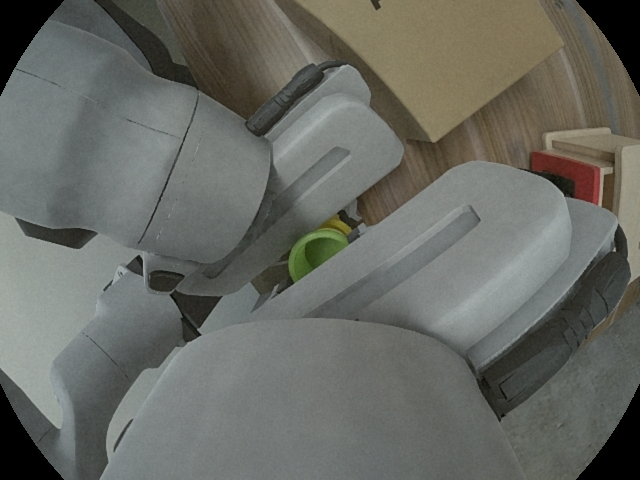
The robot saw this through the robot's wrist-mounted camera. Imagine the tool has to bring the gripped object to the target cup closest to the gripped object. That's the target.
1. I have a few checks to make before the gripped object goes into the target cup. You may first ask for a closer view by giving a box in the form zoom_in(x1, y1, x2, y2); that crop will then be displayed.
zoom_in(270, 190, 370, 290)
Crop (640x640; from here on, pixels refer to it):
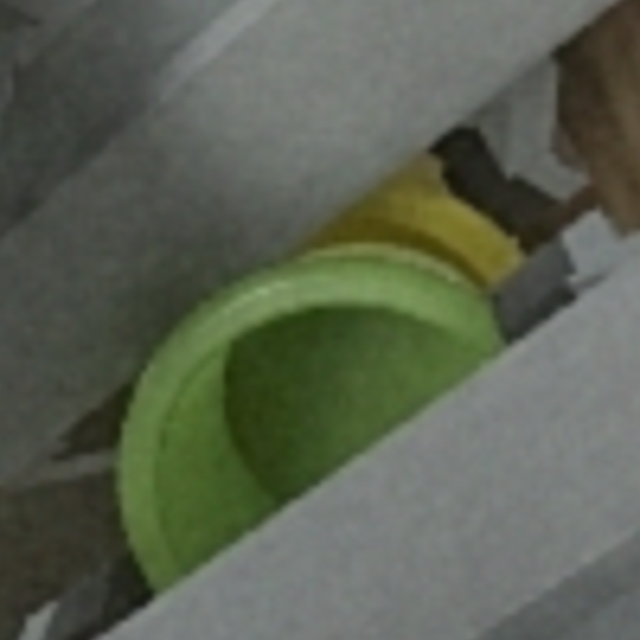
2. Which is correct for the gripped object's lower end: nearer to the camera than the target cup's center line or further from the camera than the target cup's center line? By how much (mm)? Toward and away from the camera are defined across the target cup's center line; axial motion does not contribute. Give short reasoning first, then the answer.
Leading end at [367, 392], target cup at [356, 371]
Gap along the axis ≈ 9.5 mm
Pushed straight in, it lands at [375, 360]
Its miss has a component of 15.6 px nearer to the camera
Scale that way ≈ 6.58 px/mm
Offset = 15.6 / 6.58 = 2.4 mm
Answer: Nearer, 2.4 mm
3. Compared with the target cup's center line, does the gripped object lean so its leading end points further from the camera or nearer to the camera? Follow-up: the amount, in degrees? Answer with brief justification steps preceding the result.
If it were straight, the gripped object would be seen about 28° from end-on
It's seen about 17° from end-on
Its tail end leans 28 - 17 = 11° nearer to the camera, so its leading end points further from the camera
Answer: Further, 11 deg
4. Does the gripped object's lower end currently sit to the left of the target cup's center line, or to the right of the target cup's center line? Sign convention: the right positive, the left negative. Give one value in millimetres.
+2.1
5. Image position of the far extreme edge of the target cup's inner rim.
[323, 506]
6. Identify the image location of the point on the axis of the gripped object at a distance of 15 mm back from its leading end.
[361, 429]
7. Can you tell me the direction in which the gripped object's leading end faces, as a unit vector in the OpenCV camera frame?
[0.08, -0.25, 0.97]
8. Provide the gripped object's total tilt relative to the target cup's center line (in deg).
11 deg
